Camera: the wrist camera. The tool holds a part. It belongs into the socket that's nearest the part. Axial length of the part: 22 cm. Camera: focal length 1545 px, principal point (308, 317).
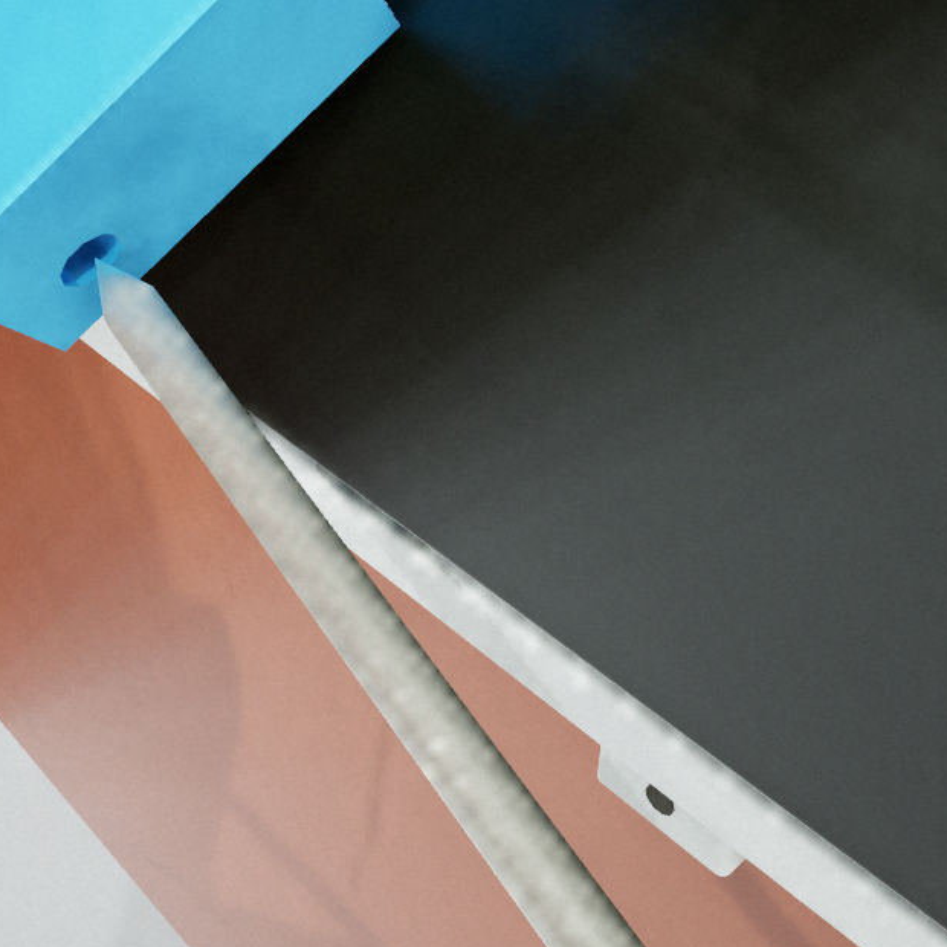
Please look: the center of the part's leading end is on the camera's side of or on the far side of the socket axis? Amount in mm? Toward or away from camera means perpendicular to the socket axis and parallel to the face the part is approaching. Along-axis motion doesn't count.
camera's side, 0.2 mm
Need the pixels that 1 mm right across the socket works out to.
12.6
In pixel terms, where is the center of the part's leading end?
(94, 257)
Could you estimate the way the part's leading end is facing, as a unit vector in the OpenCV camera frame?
[-0.54, -0.67, 0.50]
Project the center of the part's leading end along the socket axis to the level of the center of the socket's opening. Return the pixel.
(94, 257)
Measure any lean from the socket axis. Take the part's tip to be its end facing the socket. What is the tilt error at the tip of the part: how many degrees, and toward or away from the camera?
8° away from the camera
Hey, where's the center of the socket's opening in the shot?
(91, 260)
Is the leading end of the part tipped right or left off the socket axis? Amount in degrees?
right, 3°
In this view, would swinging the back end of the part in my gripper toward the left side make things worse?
Yes
